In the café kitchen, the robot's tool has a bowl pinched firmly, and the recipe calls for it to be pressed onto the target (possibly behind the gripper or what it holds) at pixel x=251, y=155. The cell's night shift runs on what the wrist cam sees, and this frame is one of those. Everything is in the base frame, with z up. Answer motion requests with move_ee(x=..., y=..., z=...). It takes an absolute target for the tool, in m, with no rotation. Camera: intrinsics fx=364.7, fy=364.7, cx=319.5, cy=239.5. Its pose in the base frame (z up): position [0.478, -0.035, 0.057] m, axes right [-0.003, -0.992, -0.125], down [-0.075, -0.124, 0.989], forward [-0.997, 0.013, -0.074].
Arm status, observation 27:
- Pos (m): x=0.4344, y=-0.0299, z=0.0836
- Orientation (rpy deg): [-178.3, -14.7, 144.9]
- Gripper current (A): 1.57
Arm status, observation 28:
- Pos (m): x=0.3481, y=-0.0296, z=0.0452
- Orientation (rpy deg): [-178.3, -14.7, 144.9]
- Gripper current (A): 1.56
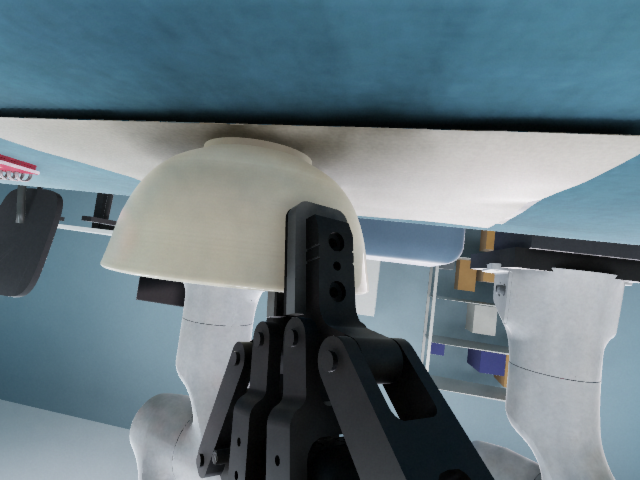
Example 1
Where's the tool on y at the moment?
-0.0296
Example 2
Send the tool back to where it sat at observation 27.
move_ee(x=0.4344, y=-0.0299, z=0.0836)
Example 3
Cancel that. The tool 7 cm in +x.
move_ee(x=0.4181, y=-0.0296, z=0.0452)
